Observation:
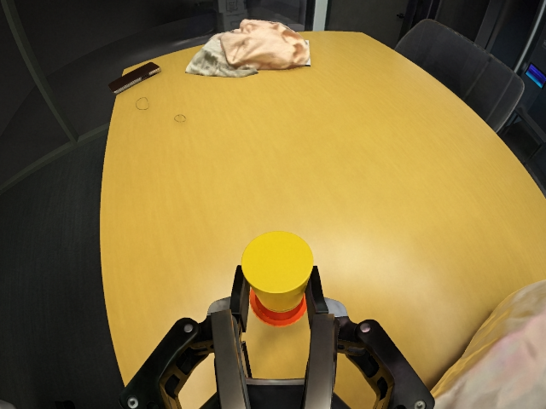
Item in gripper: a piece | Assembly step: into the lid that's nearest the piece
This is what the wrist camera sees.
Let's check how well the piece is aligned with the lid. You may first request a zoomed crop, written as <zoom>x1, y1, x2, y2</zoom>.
<zoom>210, 230, 330, 350</zoom>
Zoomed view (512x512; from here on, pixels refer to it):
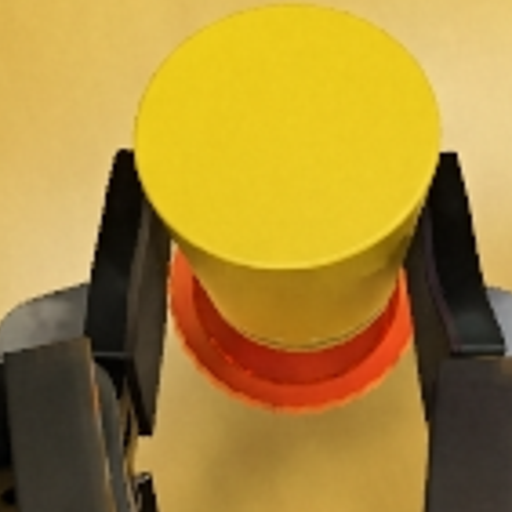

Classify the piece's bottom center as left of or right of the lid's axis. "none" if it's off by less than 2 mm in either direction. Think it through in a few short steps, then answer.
Bottom at (301, 260), lid at (296, 284)
Gap along the axis ≈ 15.7 mm
Pushed straight in, it lands at (298, 276)
Its miss has a component of 1.4 px right
Scale that way ≈ 5.25 px/mm
Offset = 1.4 / 5.25 = 0.3 mm
So: none

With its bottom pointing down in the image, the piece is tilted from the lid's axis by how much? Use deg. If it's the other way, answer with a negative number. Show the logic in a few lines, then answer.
Bottom at (301, 260)
30 mm back along its center line: (293, 187)
If it were straight, that would be at (310, 222)
The difference has a component of 36.1 px up in the image
At about 6.39 px/mm, that's 36.1 / 6.39 = 5.6 mm
Its rear end leans asin(5.6 / 30) = 11° that way, so its bottom points down in the image
So: 11

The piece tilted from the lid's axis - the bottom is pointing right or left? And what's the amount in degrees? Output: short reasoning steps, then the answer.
Bottom at (301, 260)
30 mm back along its center line: (293, 187)
If it were straight, that would be at (310, 222)
The difference has a component of 17.1 px left
At about 6.69 px/mm, that's 17.1 / 6.69 = 2.6 mm
Its rear end leans asin(2.6 / 30) = 5° that way, so its bottom points right
So: right, 5 degrees

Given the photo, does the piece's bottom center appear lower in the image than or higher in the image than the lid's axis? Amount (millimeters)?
higher, 1.6 mm

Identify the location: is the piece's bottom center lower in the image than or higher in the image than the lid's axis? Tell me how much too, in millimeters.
higher, 1.6 mm
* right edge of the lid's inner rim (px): (399, 282)
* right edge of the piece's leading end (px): (400, 255)
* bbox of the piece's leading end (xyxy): [204, 174, 400, 352]
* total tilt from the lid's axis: 12 degrees
